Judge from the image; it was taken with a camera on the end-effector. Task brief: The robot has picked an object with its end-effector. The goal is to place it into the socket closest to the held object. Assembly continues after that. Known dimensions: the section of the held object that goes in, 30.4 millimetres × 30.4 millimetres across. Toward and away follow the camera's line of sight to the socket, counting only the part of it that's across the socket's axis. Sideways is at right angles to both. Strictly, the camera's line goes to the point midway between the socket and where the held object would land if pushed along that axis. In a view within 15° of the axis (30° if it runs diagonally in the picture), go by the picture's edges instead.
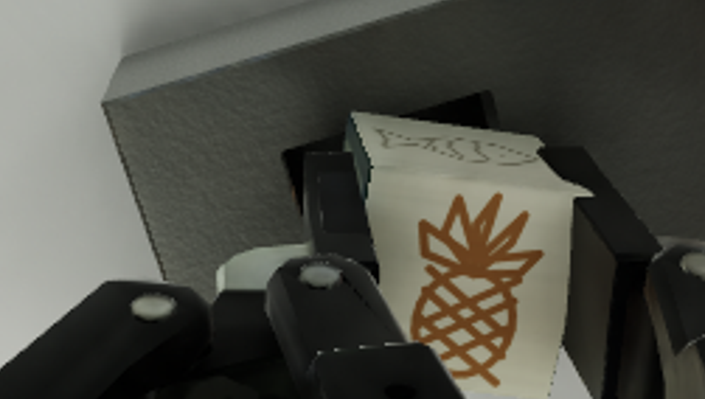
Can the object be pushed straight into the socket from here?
Not yet. Twist the object 25 degrees anticlockwise, as seen from its back end. Move the object 2 mm to the left. Then guide it straight in.
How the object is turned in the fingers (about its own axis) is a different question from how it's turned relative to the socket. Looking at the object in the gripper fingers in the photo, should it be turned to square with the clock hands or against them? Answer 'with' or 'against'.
against
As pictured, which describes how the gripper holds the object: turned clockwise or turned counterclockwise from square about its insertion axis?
It's held turned clockwise from square.
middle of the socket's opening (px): [412, 220]
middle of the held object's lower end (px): [426, 214]
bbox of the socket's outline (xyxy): [278, 88, 540, 344]
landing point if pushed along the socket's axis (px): [425, 212]
